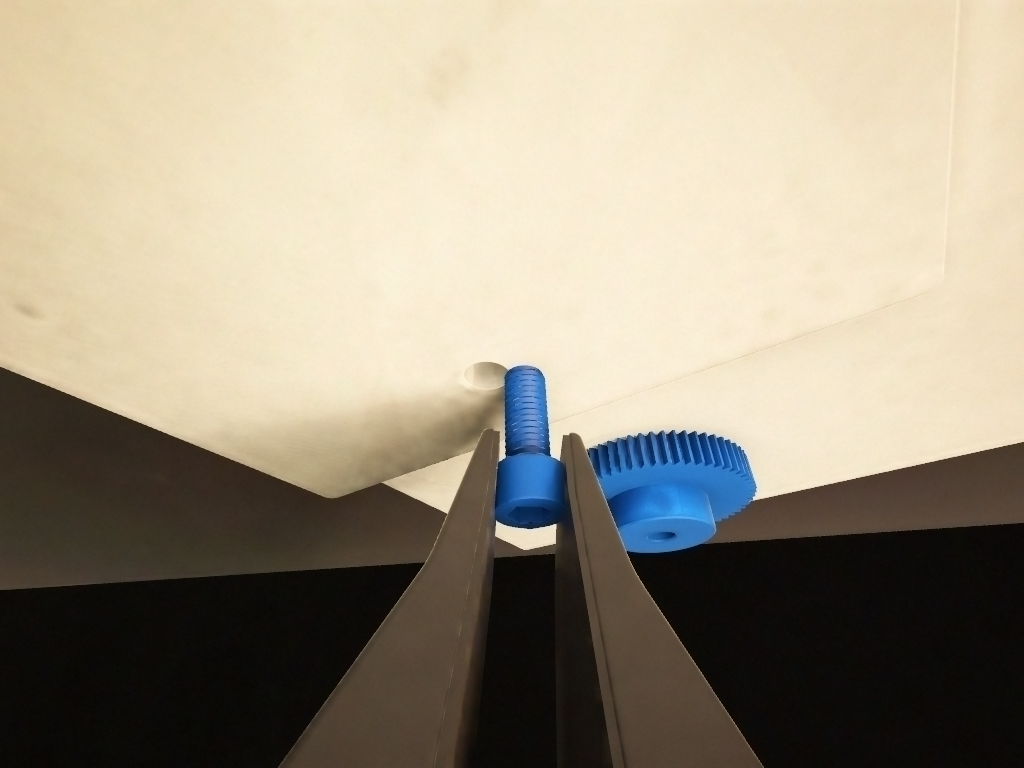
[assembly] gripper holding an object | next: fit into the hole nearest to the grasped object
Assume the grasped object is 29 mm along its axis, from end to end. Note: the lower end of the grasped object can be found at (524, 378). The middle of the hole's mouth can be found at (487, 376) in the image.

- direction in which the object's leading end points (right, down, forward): [-0.02, -0.79, 0.61]
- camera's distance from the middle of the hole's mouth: 9.7 cm
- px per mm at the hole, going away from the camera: 3.0
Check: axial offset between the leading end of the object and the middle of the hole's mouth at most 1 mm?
yes
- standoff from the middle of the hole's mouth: 0.3 mm
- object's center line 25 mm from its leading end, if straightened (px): (528, 496)
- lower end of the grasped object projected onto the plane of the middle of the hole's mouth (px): (524, 376)
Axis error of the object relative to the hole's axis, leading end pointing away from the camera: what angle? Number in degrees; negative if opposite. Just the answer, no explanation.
1.3
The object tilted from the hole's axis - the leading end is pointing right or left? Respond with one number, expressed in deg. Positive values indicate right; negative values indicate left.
-0.5
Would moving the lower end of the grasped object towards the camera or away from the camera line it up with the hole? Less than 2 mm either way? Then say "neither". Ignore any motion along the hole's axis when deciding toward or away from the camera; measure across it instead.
neither
